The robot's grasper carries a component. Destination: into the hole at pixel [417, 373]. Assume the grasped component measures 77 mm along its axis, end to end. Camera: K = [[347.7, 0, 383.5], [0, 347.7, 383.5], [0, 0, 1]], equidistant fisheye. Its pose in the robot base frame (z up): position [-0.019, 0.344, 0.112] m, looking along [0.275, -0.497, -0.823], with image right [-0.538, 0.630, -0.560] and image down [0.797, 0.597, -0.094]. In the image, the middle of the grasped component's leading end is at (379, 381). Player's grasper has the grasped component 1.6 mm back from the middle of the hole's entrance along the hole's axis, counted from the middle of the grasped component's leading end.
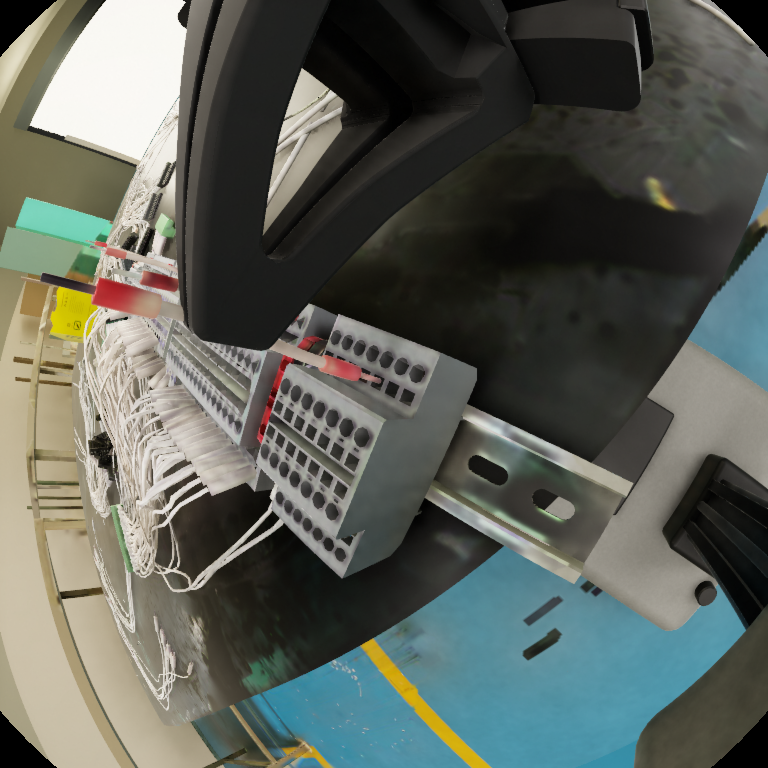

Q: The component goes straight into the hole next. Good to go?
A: Not yet. Tilt the component's rear end 4 degrees down in the image, pivoting on its leading end. Move the component 4 mm up in the image and 10 mm toward the camera. Then guide it straight in.
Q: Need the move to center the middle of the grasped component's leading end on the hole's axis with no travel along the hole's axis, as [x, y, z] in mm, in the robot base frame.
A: [-7.6, 6.9, 0.0]
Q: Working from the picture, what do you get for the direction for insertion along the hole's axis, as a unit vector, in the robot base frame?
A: [0.00, 0.00, -1.00]
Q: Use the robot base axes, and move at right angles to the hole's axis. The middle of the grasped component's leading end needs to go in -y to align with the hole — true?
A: No
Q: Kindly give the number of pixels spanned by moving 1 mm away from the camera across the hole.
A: 3.5
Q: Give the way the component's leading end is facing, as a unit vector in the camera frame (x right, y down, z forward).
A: [0.54, 0.16, 0.83]
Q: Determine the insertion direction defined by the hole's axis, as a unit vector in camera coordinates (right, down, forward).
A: [0.56, 0.09, 0.82]
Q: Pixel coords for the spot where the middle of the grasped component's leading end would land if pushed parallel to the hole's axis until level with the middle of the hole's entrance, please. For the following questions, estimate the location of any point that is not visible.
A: (383, 381)
